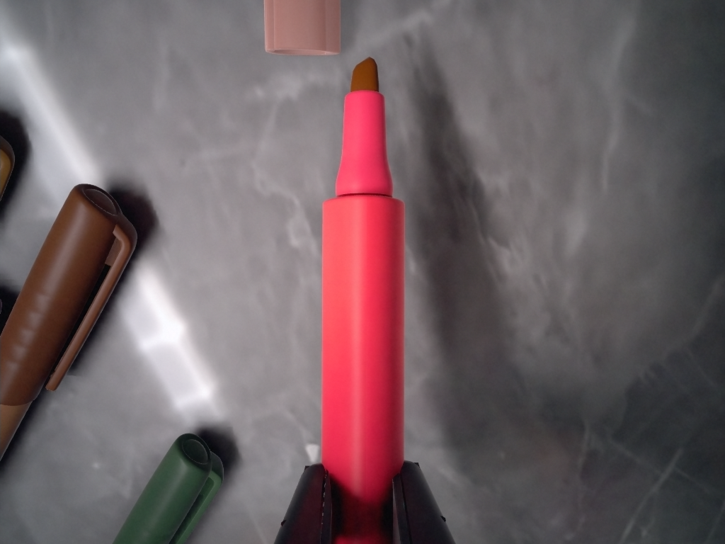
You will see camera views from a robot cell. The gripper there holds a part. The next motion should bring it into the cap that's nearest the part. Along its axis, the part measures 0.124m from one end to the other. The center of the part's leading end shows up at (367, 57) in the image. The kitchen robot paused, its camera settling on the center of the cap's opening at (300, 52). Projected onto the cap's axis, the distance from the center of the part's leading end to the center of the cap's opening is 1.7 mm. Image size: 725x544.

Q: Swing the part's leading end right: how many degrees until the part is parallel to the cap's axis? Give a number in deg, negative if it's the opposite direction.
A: 0

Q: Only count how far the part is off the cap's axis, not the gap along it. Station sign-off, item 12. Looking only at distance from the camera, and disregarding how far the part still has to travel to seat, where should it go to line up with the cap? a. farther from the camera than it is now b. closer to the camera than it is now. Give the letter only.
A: a

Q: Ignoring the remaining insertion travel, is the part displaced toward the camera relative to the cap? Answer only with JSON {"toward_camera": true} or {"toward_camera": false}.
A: {"toward_camera": true}

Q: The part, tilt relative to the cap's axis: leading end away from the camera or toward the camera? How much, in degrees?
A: away, 18 degrees

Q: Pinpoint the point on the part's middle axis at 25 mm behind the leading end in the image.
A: (366, 193)

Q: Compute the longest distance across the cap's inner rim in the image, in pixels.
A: 51 px

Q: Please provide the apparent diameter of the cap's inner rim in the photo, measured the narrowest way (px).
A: 5 px

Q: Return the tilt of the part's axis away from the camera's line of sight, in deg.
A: 68 degrees

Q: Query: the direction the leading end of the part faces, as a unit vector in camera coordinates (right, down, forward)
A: [0.00, -1.00, -0.01]

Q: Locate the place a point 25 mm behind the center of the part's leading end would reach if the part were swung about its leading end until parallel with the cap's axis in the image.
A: (364, 193)

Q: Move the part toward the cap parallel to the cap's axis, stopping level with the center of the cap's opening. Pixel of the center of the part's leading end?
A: (367, 46)
